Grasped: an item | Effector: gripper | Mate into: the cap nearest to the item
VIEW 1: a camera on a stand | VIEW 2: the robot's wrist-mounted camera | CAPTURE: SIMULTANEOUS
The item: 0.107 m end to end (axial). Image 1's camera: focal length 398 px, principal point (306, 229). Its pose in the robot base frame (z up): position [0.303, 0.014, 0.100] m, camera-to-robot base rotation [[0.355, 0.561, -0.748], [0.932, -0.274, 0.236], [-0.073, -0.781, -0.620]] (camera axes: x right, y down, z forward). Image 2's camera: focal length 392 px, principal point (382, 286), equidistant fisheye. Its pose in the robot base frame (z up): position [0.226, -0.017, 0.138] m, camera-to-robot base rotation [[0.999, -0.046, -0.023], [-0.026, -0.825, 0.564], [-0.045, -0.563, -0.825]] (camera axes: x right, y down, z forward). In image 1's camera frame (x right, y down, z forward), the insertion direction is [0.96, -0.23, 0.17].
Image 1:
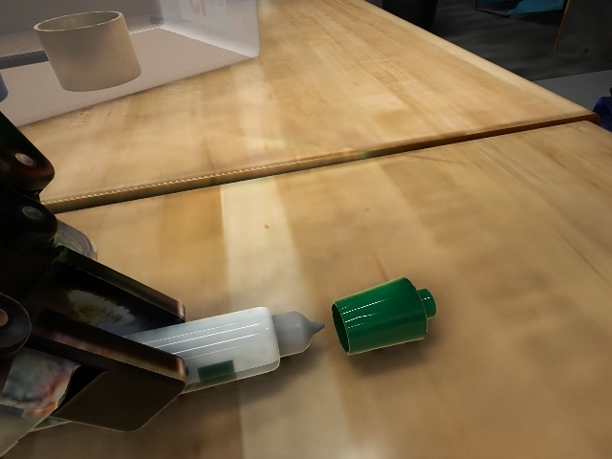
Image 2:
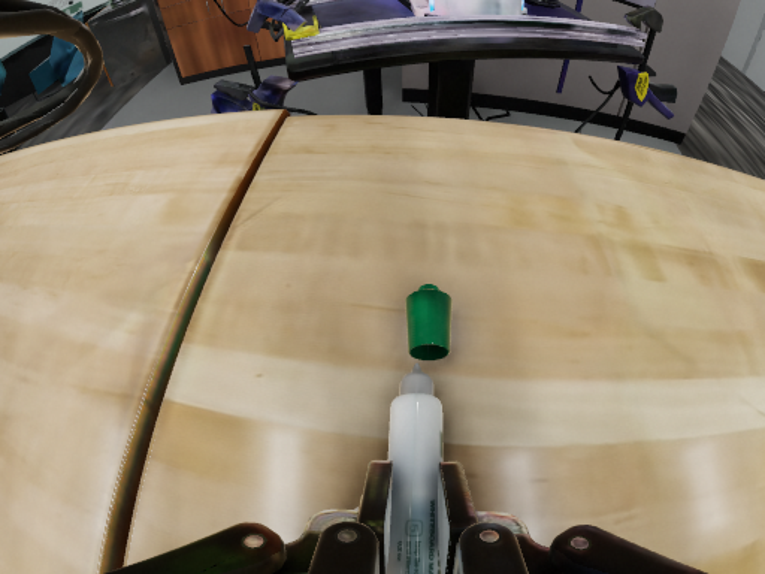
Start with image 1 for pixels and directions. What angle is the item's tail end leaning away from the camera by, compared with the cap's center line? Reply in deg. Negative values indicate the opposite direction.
-4
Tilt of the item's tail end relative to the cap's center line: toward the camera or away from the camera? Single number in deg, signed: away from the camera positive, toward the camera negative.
-4
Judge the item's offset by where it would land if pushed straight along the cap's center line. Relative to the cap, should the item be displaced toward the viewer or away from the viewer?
Toward the viewer
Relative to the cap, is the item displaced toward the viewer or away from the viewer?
Away from the viewer
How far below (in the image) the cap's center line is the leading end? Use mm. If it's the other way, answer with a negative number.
-2.0
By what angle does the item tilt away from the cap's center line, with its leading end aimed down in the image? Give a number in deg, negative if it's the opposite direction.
3
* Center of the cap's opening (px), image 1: (340, 327)
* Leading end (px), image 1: (324, 324)
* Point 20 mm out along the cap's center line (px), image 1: (270, 348)
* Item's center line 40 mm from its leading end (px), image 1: (181, 357)
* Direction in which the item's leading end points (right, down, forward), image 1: [0.96, -0.16, 0.23]
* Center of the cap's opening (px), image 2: (429, 352)
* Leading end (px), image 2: (416, 363)
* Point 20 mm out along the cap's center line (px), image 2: (428, 405)
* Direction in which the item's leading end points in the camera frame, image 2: [0.05, -0.78, 0.63]
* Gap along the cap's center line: 3.3 mm
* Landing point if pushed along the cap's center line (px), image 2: (417, 355)
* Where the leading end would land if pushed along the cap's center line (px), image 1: (335, 321)
